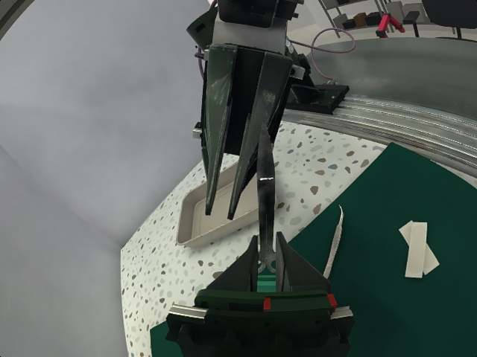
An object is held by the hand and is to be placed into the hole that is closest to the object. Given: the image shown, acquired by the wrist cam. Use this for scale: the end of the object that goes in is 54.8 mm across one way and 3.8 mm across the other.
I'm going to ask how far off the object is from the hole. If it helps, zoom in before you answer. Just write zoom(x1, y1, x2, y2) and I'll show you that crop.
zoom(140, 120, 370, 350)
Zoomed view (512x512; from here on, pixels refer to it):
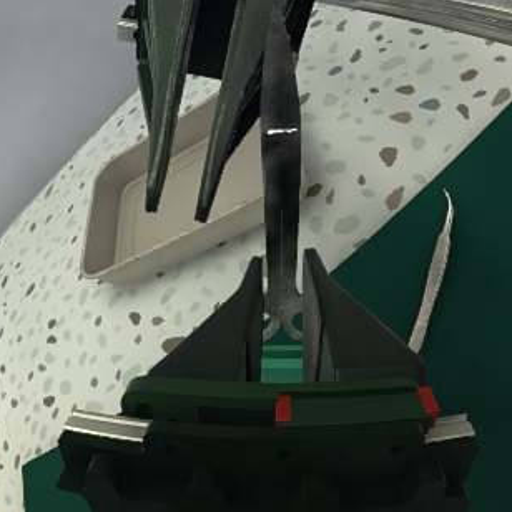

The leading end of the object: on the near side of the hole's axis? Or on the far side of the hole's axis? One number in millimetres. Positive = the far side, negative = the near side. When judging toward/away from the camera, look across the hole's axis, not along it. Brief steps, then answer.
Leading end at (280, 341), hole at (308, 354)
Gap along the axis ≈ 5.3 mm
Pushed straight in, it lands at (280, 348)
Its miss has a component of 4.2 px to the far side
Scale that way ≈ 1.85 px/mm
Offset = 4.2 / 1.85 = 2.3 mm
Answer: +2.3

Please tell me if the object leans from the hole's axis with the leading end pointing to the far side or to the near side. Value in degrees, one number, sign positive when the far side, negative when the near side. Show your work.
If it were straight, the object would be seen about 35° from end-on
It's seen about 38° from end-on
Its tail end leans 38 - 35 = 3° to the far side, so its leading end points to the near side
Answer: -3

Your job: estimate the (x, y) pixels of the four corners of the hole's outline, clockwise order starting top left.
(244, 350), (370, 347), (371, 355), (243, 358)

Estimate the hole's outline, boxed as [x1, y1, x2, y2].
[243, 347, 371, 358]

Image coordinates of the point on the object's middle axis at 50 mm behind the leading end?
(281, 256)

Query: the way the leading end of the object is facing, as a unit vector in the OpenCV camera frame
[0.08, 0.90, 0.42]

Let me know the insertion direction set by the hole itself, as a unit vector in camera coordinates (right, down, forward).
[0.07, 0.88, 0.48]

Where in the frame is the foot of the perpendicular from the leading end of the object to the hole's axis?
(308, 347)

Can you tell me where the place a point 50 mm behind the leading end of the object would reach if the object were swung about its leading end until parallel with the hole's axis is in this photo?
(283, 262)
